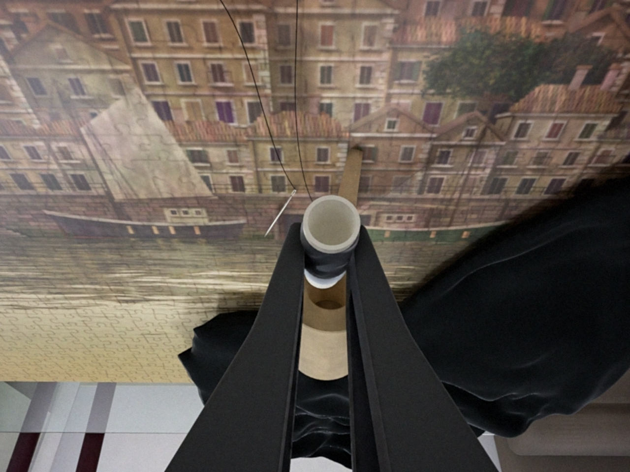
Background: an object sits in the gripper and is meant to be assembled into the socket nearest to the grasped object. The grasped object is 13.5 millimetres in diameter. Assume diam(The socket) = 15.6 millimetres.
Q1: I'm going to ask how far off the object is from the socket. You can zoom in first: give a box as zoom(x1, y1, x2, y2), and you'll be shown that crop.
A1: zoom(180, 130, 410, 360)
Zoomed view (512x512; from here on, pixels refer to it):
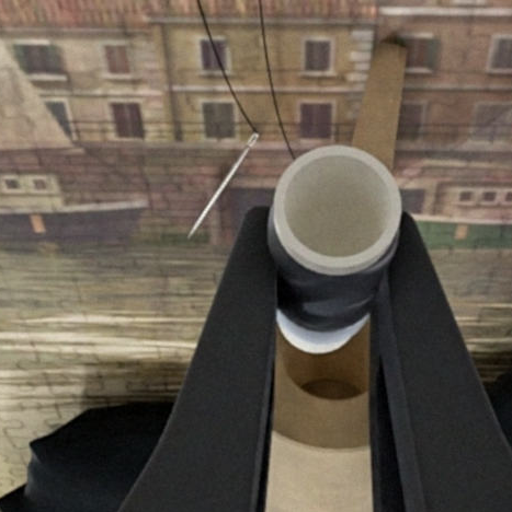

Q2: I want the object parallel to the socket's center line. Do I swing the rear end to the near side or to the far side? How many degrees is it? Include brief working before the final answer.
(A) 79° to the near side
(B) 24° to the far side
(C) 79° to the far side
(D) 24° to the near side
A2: Leading end at (318, 312)
50 mm back along its center line: (336, 212)
If it were straight, that would be at (334, 35)
The difference has a component of 144.3 px to the near side
At about 7.15 px/mm, that's 144.3 / 7.15 = 20.2 mm
Its rear end leans asin(20.2 / 50) = 24° that way, so its leading end points to the far side
Answer: B

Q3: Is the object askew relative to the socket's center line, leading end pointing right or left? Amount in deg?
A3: left, 2°

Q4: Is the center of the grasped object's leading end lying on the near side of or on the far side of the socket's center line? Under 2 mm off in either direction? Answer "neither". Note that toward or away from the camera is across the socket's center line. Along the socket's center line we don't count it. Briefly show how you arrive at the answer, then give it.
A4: Leading end at (318, 312), socket at (334, 353)
Gap along the axis ≈ 9.3 mm
Pushed straight in, it lands at (315, 347)
Its miss has a component of 4.9 px to the far side
Scale that way ≈ 5.68 px/mm
Offset = 4.9 / 5.68 = 0.9 mm
Answer: neither

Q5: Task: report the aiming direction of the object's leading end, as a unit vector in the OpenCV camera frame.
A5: [-0.02, 0.26, 0.97]

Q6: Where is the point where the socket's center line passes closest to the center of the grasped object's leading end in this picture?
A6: (337, 318)
